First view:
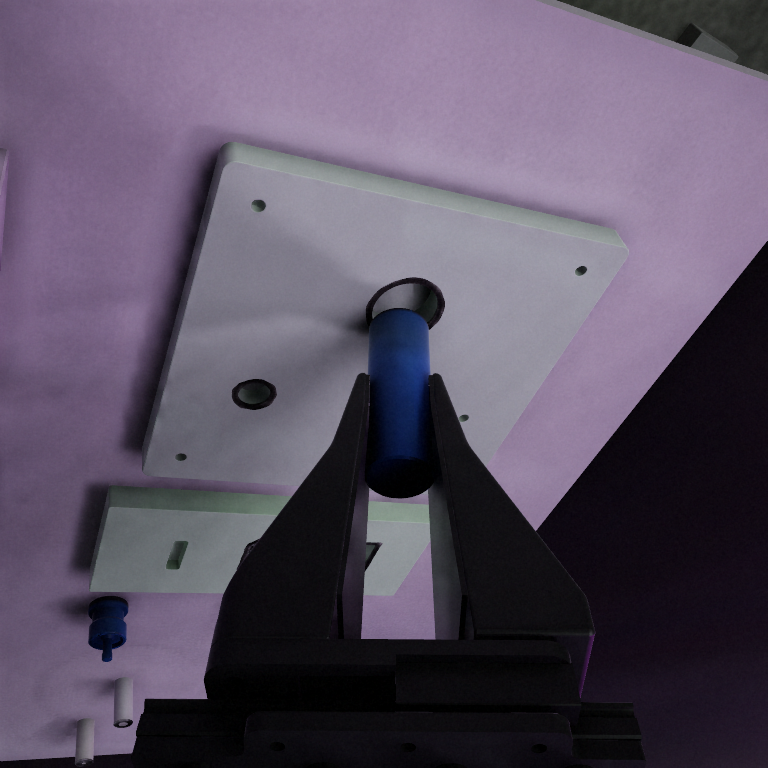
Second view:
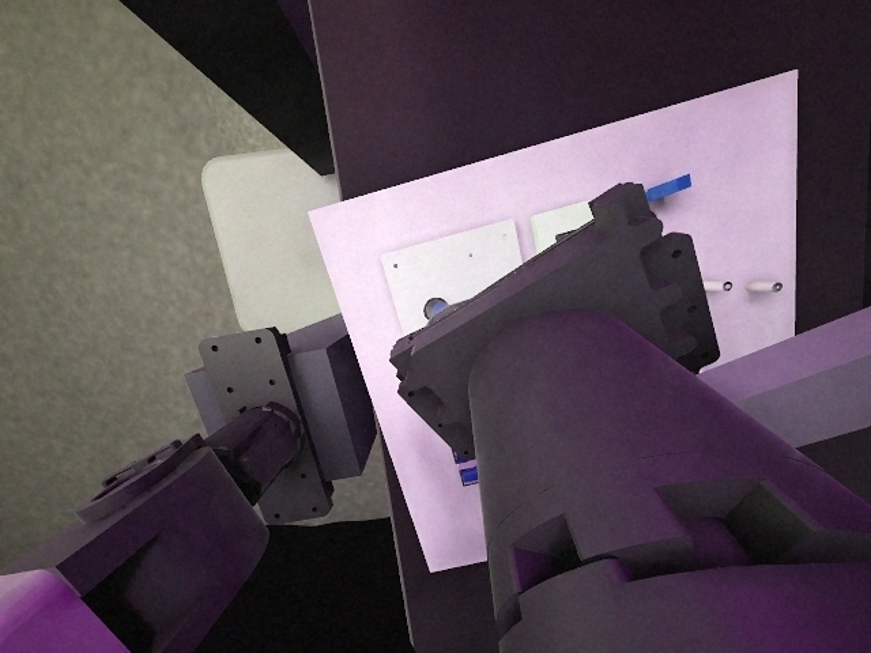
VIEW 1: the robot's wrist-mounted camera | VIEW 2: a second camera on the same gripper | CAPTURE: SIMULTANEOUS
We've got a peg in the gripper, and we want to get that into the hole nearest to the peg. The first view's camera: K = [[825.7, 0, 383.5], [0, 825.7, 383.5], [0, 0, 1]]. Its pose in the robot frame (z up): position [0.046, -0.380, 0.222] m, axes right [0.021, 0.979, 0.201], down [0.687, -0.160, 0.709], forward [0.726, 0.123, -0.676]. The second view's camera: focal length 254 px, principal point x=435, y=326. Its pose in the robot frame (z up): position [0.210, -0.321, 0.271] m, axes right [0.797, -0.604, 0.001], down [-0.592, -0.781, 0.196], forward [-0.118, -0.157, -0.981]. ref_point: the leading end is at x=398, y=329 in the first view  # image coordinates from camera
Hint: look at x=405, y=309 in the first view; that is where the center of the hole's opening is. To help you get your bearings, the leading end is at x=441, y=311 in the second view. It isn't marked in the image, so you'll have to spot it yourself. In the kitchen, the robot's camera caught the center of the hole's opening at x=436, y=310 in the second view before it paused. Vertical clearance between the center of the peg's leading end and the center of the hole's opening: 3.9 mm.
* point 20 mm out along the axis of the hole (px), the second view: x=436, y=313
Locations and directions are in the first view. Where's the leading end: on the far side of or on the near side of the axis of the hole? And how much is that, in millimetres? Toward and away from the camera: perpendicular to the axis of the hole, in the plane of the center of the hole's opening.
2.3 mm to the far side
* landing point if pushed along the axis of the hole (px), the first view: x=395, y=319
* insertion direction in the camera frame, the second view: [0.00, -0.20, 0.98]
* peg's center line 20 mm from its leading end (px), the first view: x=399, y=383
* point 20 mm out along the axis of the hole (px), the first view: x=422, y=361
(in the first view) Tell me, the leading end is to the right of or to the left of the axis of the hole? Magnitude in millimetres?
3.3 mm left
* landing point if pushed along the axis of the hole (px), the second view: x=441, y=310
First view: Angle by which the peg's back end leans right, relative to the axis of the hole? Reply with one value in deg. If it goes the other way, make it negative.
-12
